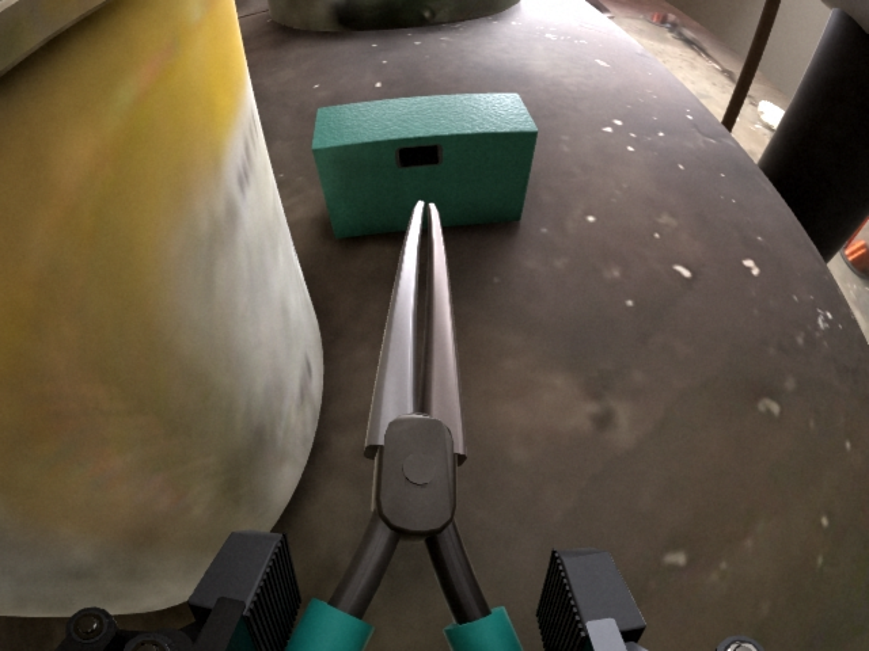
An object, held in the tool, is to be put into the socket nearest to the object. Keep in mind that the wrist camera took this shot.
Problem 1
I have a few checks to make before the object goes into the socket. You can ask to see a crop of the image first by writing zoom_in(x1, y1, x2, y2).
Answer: zoom_in(260, 80, 530, 350)
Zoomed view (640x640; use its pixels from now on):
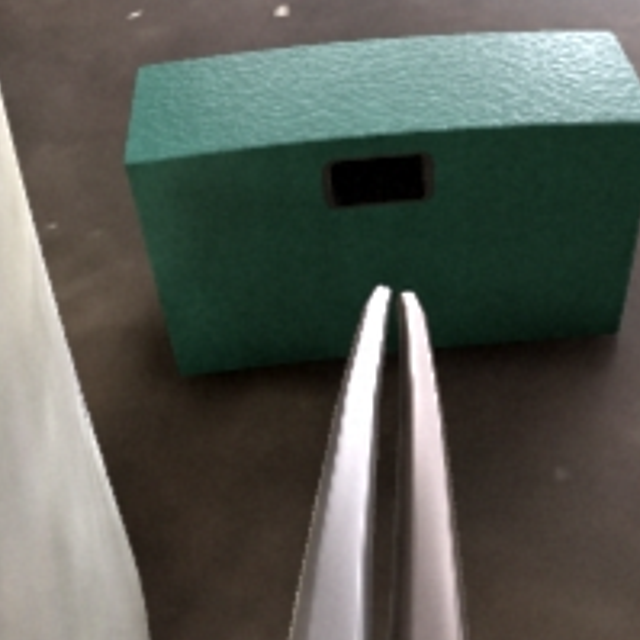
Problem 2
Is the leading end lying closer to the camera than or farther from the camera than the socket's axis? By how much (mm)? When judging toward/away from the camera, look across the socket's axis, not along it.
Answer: closer, 2.8 mm
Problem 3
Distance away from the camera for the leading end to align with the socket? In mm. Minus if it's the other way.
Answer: 2.8
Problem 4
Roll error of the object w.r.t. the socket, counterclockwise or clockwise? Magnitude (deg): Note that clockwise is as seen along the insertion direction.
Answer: clockwise, 14.0°
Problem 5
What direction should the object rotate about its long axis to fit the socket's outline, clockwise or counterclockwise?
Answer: counterclockwise
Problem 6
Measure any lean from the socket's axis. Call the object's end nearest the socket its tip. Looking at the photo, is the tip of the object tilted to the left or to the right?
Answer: To the right.
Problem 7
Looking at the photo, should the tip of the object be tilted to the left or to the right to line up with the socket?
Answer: To the left.
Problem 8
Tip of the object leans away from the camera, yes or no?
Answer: Yes
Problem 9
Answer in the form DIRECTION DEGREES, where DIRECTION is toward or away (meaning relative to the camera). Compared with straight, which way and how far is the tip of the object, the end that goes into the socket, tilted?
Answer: away 10.3
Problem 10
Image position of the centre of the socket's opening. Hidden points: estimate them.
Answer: (378, 180)
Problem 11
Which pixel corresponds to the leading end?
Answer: (394, 296)
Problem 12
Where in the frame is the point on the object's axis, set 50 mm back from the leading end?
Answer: (383, 587)
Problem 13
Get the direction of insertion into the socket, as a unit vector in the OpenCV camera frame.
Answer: [-0.12, -0.85, 0.51]
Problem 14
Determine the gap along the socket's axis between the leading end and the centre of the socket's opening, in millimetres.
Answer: 29.5 mm
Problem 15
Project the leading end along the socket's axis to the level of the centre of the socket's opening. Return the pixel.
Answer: (373, 167)
